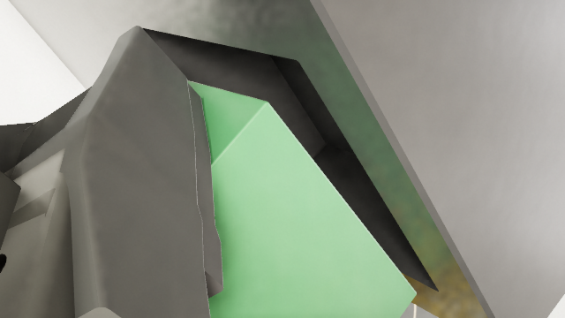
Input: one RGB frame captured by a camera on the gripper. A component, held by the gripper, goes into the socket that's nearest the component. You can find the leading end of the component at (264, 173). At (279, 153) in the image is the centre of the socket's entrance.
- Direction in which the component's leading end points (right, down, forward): [0.62, -0.74, 0.26]
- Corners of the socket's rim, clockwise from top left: (133, 26), (297, 60), (439, 292), (269, 204)
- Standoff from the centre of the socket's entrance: 3 mm

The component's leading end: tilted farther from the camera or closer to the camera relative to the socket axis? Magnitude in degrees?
Closer, 1°
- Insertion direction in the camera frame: [0.66, -0.70, 0.28]
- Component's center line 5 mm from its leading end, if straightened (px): (240, 198)

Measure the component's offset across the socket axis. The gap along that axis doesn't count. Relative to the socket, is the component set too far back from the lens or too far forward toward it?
Too far back from the lens, 1 mm.

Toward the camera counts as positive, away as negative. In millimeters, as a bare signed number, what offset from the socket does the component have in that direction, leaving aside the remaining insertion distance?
-1

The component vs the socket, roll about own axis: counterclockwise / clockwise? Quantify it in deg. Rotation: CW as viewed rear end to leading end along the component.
Counterclockwise, 1°

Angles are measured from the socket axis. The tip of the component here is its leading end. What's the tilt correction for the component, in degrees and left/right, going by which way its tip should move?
3° right

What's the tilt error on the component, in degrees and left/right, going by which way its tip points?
3° left
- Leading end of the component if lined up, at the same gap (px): (263, 169)
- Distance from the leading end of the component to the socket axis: 1 mm
